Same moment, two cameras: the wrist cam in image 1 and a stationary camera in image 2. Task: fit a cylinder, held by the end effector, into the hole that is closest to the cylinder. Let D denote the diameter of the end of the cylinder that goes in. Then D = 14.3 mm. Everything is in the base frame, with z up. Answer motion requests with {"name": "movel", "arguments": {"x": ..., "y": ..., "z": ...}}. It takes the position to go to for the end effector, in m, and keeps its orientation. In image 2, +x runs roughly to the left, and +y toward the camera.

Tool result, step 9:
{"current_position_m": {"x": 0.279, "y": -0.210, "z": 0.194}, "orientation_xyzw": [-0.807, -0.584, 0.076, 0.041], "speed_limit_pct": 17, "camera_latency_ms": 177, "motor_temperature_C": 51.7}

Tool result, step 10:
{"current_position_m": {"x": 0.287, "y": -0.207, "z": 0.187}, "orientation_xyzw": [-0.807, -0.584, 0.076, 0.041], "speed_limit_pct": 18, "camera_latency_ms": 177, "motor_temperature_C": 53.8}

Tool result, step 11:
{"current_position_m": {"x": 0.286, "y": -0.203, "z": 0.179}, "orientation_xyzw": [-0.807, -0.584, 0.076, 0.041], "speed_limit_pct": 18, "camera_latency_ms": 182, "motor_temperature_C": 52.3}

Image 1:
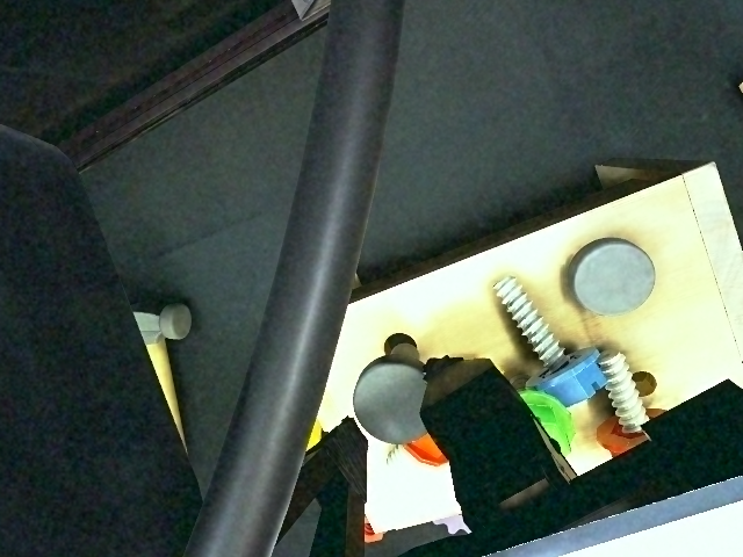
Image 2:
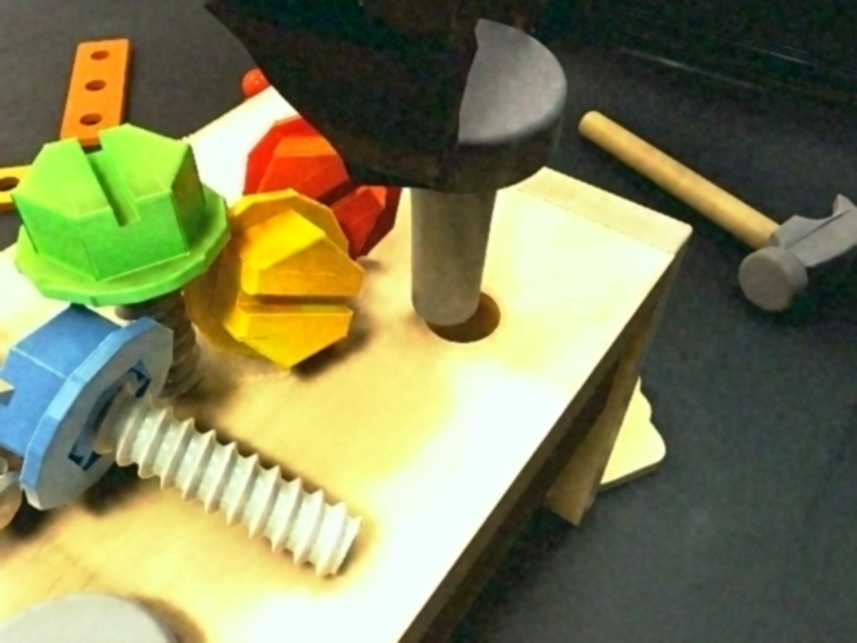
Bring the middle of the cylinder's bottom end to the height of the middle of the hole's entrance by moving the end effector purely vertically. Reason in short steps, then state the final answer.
Now at {"x": 0.286, "y": -0.203, "z": 0.179}
Move by {"x": 0.000, "y": 0.000, "z": -0.003}
x: 0.286 + 0.000 = 0.286
y: -0.203 + 0.000 = -0.203
z: 0.179 - 0.003 = 0.176
Answer: {"name": "movel", "arguments": {"x": 0.286, "y": -0.203, "z": 0.176}}

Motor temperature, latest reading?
52.3 C

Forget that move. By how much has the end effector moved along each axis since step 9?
{"x": 0.007, "y": 0.007, "z": -0.015}
